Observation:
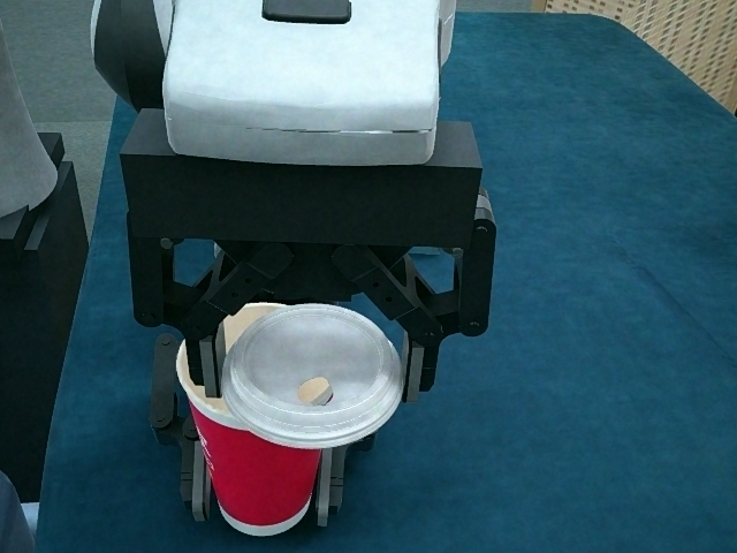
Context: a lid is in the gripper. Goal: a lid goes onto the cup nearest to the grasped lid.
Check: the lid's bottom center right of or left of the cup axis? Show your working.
Bottom at (313,377), cup at (261,355)
Gap along the axis ≈ 5.3 mm
Pushed straight on, it lands at (312,385)
Its miss has a component of 51.6 px right
Scale that way ≈ 2.14 px/mm
Offset = 51.6 / 2.14 = 24.1 mm
Final answer: Right

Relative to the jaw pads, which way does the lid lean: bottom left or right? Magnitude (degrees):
0°

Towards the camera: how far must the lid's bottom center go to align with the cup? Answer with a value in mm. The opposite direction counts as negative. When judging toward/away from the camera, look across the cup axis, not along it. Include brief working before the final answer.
Bottom at (313,377), cup at (261,355)
Gap along the axis ≈ 5.3 mm
Pushed straight on, it lands at (312,385)
Its miss has a component of 30.4 px closer to the camera
Scale that way ≈ 1.53 px/mm
Offset = 30.4 / 1.53 = 19.9 mm
Final answer: -19.9
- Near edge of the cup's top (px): (258,419)
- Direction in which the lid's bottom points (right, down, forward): [-0.05, 0.79, 0.61]
